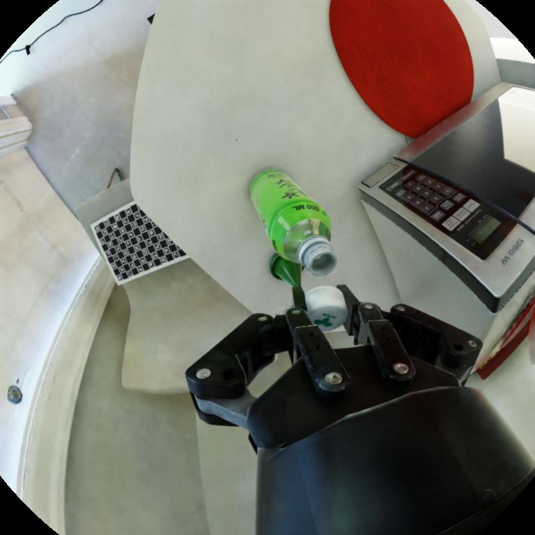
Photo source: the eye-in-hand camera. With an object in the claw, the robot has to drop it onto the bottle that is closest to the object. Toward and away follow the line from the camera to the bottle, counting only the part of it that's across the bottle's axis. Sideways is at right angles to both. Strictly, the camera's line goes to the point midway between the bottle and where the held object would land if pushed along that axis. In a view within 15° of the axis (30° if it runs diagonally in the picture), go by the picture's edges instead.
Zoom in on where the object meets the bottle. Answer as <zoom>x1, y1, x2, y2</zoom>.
<zoom>240, 220, 360, 340</zoom>
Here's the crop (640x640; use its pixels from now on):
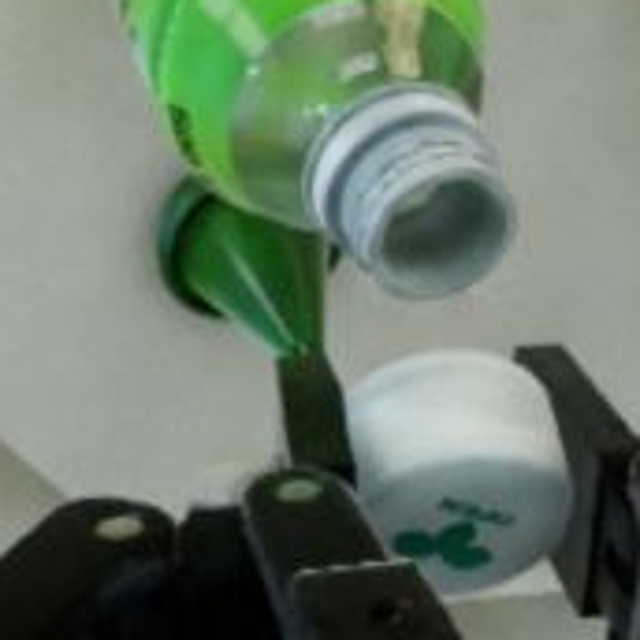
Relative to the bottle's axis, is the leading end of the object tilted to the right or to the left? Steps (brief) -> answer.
Leading end at (437, 427)
10 mm back along its center line: (449, 487)
If it were straight, that would be at (466, 482)
The difference has a component of 17.5 px to the left
At about 8.07 px/mm, that's 17.5 / 8.07 = 2.2 mm
Its back end leans asin(2.2 / 10) = 13° that way, so its leading end points to the right
So: Right
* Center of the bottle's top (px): (444, 237)
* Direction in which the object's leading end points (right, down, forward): [0.01, -0.64, 0.76]
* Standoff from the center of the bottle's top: 37.0 mm
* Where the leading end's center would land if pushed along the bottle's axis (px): (345, 259)
